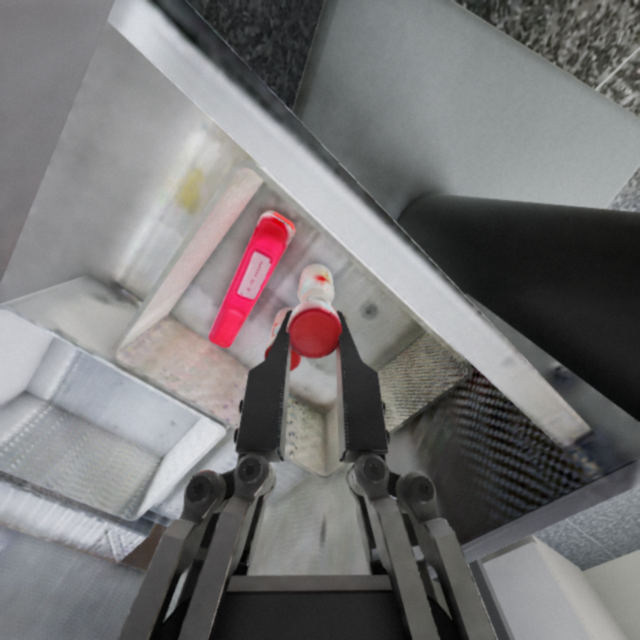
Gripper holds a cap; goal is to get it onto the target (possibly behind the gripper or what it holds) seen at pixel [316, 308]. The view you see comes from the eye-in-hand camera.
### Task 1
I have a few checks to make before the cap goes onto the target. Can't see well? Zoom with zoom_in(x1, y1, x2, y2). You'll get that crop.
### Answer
zoom_in(250, 230, 390, 370)
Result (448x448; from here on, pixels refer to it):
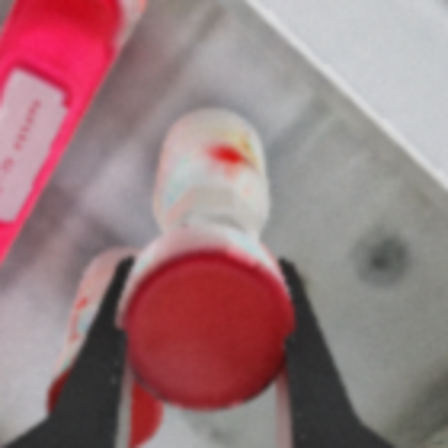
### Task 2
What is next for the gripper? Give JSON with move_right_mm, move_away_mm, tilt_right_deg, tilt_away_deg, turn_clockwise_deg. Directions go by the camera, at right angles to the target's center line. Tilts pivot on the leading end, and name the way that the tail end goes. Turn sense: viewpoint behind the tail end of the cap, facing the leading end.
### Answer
{"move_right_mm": 0.7, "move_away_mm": 7.4, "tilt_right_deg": 0, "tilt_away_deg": 9, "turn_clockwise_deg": 0}
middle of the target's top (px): [211, 250]
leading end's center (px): [206, 301]
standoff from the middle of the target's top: 34.2 mm
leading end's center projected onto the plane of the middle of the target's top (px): [208, 211]
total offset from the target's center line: 7.4 mm
